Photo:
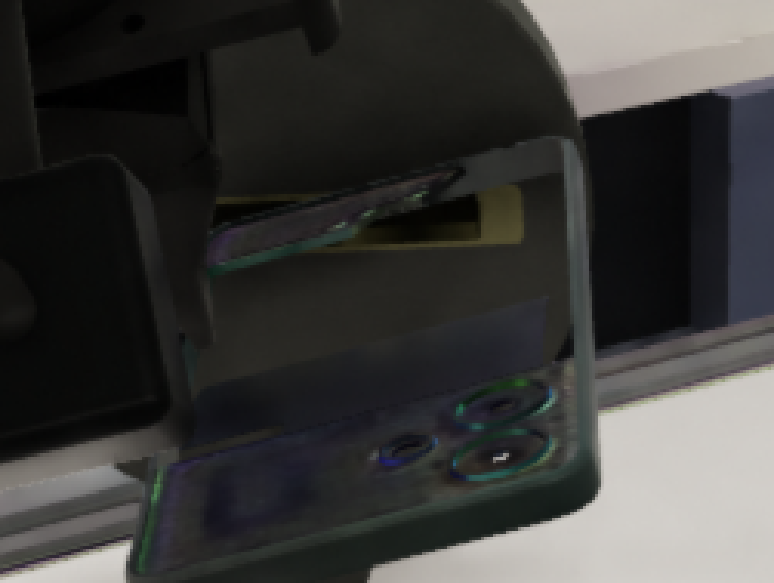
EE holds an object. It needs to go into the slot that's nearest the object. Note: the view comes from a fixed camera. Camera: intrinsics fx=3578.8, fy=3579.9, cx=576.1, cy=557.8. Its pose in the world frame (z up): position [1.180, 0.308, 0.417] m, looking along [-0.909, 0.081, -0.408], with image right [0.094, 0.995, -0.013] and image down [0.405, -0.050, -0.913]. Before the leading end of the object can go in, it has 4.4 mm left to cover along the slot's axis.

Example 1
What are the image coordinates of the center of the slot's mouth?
[280, 224]
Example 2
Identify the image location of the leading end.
[390, 194]
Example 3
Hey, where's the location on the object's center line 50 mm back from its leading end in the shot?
[381, 278]
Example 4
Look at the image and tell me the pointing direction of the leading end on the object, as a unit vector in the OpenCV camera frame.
[-0.02, -0.40, 0.92]
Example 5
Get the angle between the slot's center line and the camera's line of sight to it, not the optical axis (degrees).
19°
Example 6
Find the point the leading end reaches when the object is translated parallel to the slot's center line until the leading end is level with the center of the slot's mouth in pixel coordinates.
[389, 187]
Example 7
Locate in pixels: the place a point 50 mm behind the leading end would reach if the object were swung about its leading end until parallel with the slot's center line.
[397, 279]
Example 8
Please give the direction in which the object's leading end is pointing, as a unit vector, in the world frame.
[-1.00, 0.08, -0.01]
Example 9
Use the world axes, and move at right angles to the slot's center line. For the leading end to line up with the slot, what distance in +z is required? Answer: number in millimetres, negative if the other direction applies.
-7.0
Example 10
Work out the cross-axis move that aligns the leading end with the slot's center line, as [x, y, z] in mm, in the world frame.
[-0.4, -22.0, -7.0]
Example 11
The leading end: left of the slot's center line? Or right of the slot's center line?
Right
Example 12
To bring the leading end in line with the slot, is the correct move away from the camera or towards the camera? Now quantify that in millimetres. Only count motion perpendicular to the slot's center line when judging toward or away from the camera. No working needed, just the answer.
Away, 7.0 mm
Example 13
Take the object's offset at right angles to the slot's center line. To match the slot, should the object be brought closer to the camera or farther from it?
Farther
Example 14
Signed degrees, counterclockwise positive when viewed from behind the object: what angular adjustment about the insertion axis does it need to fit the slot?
-14
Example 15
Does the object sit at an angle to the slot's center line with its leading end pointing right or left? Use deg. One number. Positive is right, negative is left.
+3
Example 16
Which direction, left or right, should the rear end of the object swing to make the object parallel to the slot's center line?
Right
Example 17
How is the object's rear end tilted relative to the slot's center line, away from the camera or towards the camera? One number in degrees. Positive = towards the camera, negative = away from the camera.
0
